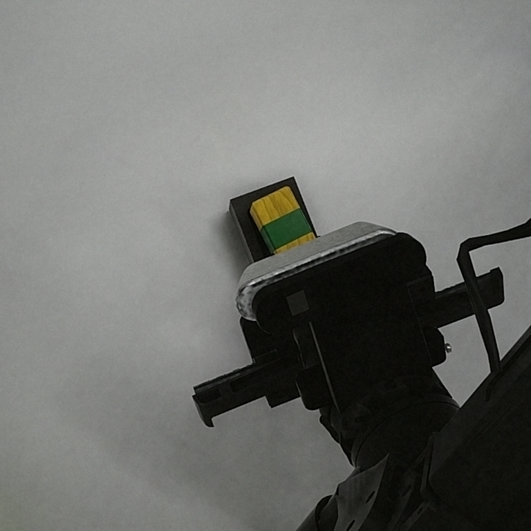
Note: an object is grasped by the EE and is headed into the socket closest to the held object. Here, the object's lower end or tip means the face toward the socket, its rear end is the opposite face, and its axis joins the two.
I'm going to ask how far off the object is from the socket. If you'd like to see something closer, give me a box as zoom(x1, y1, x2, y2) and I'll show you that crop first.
zoom(190, 160, 360, 330)
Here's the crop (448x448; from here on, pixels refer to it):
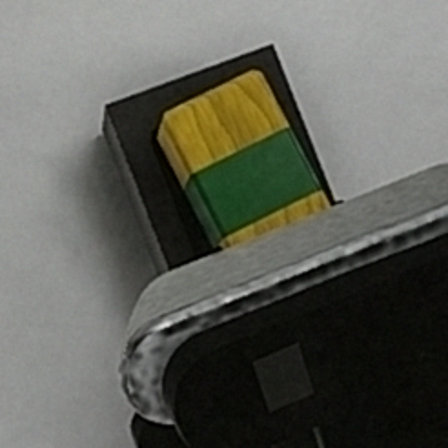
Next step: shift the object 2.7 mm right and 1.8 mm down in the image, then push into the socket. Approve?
No. That move goes the wrong way. Roll the object 5.9° clockwise, as seen from its rear end. Shift the object 2.7 mm left and 1.8 mm down in the image. Then guide it straight in.
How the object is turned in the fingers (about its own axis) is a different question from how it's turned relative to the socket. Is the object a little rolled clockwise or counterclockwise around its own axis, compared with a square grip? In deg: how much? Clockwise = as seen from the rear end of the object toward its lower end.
counterclockwise, 6.1°
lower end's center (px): (247, 197)
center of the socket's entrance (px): (235, 206)
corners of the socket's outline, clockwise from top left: (146, 131), (250, 93), (324, 281), (219, 320)
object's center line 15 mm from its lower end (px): (253, 186)
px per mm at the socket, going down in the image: 4.3
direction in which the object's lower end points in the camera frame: [-0.08, 0.13, 0.99]
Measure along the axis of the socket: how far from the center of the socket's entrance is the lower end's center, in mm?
Hard to tell from nearly end-on: probably 0 to 33 mm. A look from the side would settle it.
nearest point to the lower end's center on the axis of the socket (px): (235, 205)
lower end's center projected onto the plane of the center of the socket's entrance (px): (246, 198)
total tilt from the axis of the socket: 0.8°
